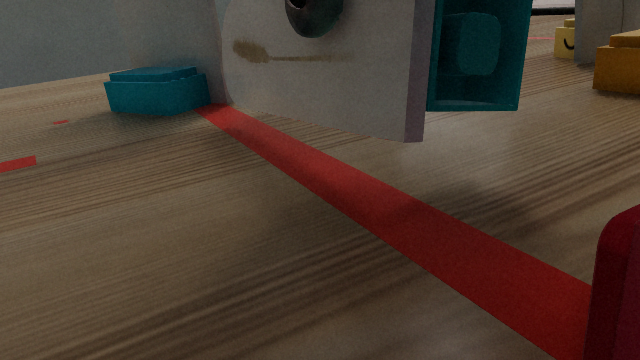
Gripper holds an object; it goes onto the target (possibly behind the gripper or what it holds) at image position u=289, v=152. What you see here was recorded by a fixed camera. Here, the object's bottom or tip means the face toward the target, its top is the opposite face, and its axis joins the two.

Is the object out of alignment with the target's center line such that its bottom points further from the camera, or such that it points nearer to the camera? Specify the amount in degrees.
Nearer, 7°
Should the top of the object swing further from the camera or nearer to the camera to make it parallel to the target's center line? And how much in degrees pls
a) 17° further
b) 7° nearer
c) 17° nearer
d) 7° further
b
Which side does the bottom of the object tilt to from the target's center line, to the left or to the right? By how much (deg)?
Left, 9°
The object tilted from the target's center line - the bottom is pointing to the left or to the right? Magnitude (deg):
Left, 9°
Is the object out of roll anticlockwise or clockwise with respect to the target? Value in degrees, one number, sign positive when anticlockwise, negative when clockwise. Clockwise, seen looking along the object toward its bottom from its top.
1
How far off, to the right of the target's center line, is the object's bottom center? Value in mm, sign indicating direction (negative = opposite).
1
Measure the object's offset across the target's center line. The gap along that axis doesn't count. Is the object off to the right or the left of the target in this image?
The right
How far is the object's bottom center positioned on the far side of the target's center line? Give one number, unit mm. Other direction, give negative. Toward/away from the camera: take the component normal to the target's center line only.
1
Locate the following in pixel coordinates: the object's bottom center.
[286, 118]
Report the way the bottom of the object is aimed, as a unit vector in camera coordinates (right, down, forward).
[-0.04, 0.97, 0.23]
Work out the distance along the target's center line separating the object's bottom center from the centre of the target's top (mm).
13 mm
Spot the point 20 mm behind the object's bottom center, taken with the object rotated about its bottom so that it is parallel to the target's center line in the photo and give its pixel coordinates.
[279, 64]
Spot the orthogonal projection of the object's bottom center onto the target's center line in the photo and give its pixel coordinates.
[284, 119]
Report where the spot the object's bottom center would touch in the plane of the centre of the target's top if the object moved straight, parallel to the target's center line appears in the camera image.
[291, 152]
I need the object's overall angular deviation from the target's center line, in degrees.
12°
